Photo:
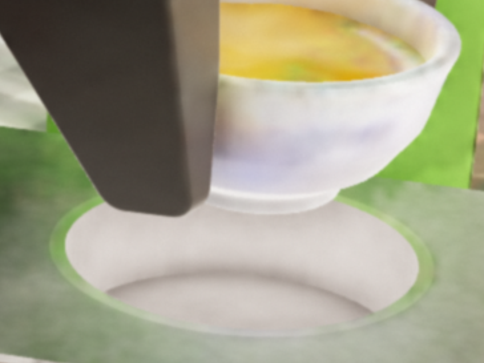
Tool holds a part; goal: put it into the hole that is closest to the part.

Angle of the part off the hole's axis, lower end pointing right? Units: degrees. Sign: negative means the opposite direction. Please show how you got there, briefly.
Lower end at x=254, y=180
10 mm back along its center line: x=262, y=96
If it were straight, that would be at x=261, y=96
The difference has a component of 1.3 px right
At about 9.14 px/mm, that's 1.3 / 9.14 = 0.1 mm
Its tail end leans asin(0.1 / 10) = 1° that way, so its lower end points left
So: -1
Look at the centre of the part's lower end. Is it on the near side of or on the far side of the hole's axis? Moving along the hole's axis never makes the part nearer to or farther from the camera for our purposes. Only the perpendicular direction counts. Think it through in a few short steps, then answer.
Lower end at x=254, y=180, hole at x=242, y=251
Gap along the axis ≈ 5.7 mm
Pushed straight in, it lands at x=251, y=228
Its miss has a component of 23.5 px to the far side
Scale that way ≈ 3.63 px/mm
Offset = 23.5 / 3.63 = 6.5 mm
So: far side
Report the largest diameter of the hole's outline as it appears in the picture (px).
354 px
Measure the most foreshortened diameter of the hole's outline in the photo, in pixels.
144 px
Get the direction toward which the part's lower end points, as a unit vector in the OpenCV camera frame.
[-0.09, 0.94, 0.34]
